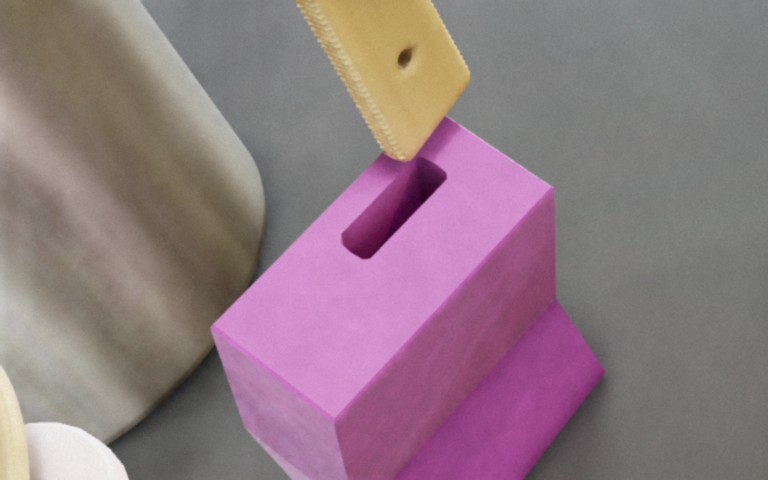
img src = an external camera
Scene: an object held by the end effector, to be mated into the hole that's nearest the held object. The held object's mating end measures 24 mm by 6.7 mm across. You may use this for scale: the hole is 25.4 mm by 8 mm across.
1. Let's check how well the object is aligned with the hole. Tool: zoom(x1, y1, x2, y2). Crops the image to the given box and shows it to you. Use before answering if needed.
zoom(230, 0, 600, 370)
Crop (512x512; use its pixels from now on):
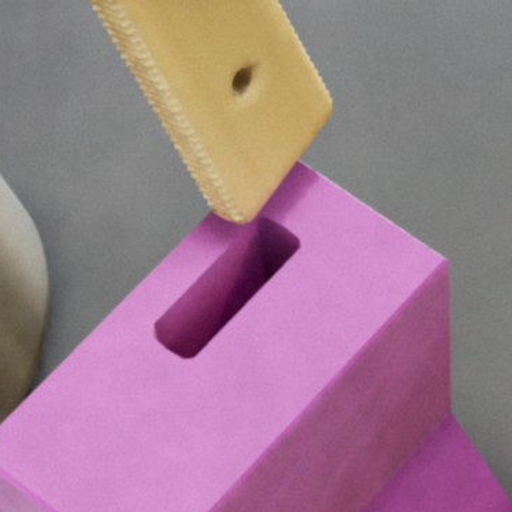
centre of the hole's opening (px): (226, 287)
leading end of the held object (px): (279, 165)
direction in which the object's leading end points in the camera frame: [0.35, 0.53, 0.77]
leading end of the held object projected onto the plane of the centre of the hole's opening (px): (281, 187)
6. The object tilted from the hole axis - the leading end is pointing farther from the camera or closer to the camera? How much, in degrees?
closer, 6 degrees
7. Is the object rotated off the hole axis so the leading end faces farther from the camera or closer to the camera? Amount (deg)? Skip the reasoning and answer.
closer, 6 degrees
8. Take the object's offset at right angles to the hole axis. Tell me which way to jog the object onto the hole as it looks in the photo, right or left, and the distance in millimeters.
Left, 9.7 millimeters
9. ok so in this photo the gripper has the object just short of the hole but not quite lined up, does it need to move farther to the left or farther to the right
farther to the left
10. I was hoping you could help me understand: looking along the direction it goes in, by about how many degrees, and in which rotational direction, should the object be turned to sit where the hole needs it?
5° clockwise
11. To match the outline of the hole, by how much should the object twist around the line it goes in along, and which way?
Clockwise, 5°.
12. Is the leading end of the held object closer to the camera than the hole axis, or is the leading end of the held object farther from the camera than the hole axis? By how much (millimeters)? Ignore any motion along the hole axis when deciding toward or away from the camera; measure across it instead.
farther, 15.4 mm
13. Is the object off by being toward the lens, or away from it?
Away from the lens, 15.4 mm.
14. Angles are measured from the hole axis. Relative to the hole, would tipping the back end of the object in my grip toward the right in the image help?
Yes
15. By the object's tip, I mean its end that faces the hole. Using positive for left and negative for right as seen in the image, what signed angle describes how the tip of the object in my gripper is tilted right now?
-15°
